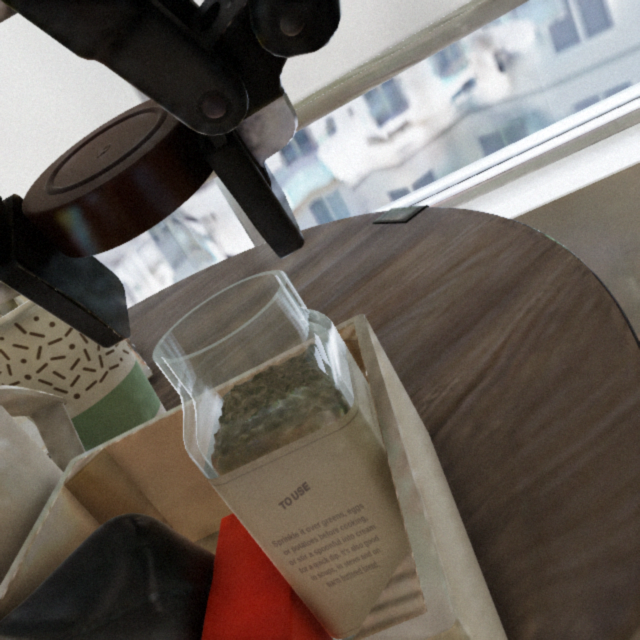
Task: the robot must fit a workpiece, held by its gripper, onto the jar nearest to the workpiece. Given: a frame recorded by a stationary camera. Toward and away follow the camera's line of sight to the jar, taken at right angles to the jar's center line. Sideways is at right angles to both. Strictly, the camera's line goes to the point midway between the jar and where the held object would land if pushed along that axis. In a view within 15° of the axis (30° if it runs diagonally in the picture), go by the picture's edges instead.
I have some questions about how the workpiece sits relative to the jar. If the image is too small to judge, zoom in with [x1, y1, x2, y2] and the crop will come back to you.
[30, 100, 390, 460]
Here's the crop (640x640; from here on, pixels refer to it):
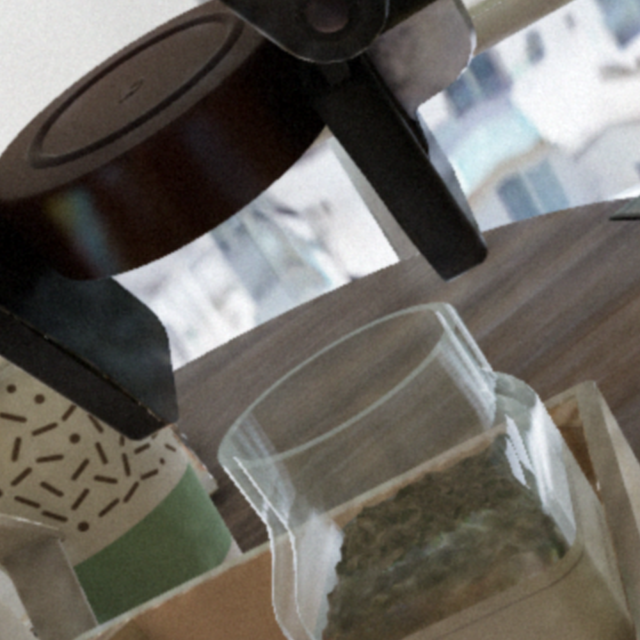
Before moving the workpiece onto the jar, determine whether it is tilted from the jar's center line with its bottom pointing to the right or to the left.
right
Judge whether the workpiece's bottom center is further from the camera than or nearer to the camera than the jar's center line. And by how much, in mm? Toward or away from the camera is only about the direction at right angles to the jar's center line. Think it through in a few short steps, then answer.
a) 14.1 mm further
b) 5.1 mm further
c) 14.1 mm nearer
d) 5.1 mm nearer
Bottom at (195, 165), jar at (337, 380)
Gap along the axis ≈ 33.4 mm
Pushed straight on, it lands at (333, 371)
Its miss has a component of 9.9 px further from the camera
Scale that way ≈ 1.95 px/mm
Offset = 9.9 / 1.95 = 5.1 mm
Final answer: b
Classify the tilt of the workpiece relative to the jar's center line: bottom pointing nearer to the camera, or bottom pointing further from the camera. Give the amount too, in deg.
further, 16 degrees
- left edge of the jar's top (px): (216, 458)
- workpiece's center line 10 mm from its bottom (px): (146, 101)
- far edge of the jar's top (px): (318, 351)
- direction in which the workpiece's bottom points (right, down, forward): [0.42, 0.67, 0.61]
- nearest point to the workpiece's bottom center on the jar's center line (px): (195, 168)
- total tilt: 16 degrees
